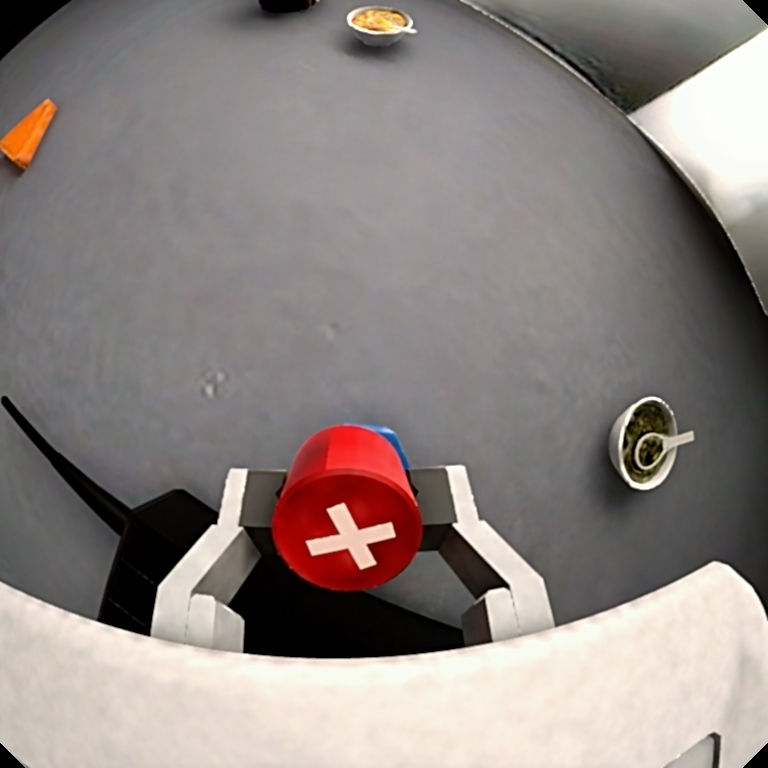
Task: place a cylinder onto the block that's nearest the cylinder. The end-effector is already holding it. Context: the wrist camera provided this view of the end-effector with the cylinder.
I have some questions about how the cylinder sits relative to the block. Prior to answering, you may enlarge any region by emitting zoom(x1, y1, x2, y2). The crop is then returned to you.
zoom(240, 360, 450, 570)
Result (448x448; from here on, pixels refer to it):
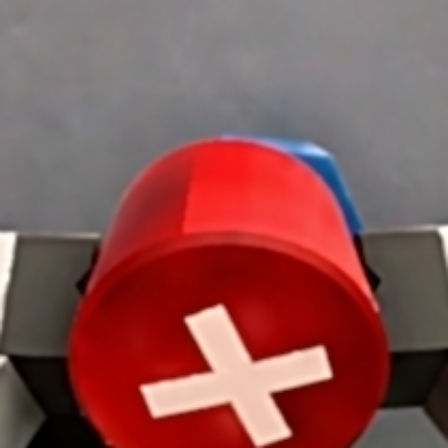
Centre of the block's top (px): (264, 247)
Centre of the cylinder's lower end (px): (229, 250)
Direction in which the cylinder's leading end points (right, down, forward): [-0.09, -0.16, 0.98]
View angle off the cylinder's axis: 24 degrees
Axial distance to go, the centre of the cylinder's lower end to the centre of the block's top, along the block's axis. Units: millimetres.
Can't tell exactly from nearly end-on: roughly 9 to 21 mm. A look from the side would settle it.
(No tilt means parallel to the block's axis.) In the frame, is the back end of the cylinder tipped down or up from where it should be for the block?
down
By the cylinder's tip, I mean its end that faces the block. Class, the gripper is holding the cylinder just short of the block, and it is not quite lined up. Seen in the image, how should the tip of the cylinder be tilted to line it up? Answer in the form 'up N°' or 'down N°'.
down 13°
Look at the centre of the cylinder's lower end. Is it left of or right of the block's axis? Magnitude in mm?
5.1 mm left
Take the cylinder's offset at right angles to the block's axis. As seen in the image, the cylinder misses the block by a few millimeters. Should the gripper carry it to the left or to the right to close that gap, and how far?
To the right, 5.1 mm
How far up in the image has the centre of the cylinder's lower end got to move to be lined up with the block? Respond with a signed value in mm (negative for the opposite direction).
-1.9
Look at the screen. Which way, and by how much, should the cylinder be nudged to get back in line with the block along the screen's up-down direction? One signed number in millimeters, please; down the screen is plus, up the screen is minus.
+1.9 mm
